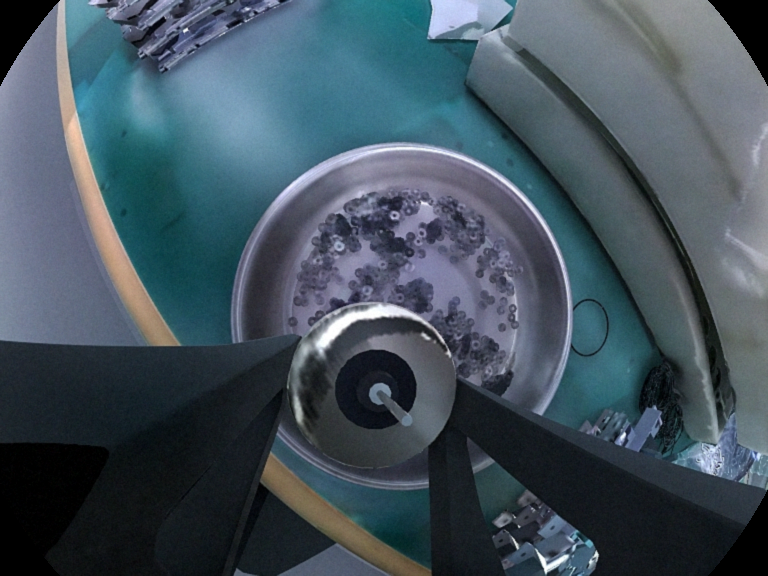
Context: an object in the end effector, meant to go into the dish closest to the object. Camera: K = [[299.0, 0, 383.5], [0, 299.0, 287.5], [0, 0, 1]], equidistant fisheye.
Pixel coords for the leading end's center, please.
(373, 386)

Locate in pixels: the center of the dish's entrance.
(424, 317)

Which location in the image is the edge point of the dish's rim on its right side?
(567, 313)

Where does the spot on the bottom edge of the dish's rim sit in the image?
(420, 481)

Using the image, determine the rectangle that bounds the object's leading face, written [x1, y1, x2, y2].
[288, 303, 451, 463]

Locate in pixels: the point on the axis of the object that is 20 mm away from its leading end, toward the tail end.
(389, 403)

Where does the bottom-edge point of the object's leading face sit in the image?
(374, 463)

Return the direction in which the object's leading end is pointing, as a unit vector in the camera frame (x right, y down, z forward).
[-0.18, 0.18, 0.97]

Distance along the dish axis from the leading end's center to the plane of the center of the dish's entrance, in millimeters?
Unclear from nearly end-on: probably 24 to 35 mm. A look from the side would help.

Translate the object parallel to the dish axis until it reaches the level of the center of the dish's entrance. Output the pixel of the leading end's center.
(365, 365)

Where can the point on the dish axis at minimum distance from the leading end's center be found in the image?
(454, 318)

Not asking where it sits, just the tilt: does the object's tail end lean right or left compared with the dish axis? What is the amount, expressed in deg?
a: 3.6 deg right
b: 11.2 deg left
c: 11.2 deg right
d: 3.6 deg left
a

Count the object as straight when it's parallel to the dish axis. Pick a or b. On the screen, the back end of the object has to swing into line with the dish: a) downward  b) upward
a

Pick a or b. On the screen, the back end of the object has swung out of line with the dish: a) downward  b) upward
b

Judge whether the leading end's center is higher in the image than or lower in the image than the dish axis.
lower

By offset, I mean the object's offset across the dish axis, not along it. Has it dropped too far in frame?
Yes
